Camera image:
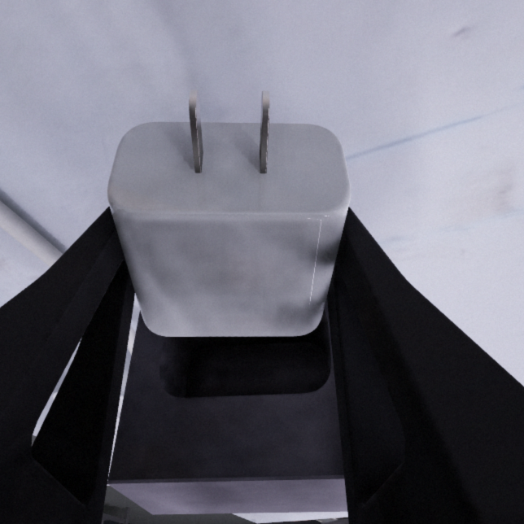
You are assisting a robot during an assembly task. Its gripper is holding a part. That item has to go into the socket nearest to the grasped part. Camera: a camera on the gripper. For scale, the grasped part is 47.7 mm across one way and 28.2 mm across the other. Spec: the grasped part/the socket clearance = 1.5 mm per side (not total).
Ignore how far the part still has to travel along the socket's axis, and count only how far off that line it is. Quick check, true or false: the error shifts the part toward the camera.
False

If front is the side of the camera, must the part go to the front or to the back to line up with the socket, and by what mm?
To the front, 4.9 mm.

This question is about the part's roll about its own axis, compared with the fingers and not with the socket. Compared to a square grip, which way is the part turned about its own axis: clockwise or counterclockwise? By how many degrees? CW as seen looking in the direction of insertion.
counterclockwise, 0.5 degrees

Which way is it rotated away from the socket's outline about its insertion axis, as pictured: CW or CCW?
CCW
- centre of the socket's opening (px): (244, 344)
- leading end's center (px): (233, 294)
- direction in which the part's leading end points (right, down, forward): [-0.03, 0.65, 0.75]
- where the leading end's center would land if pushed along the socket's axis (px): (243, 329)
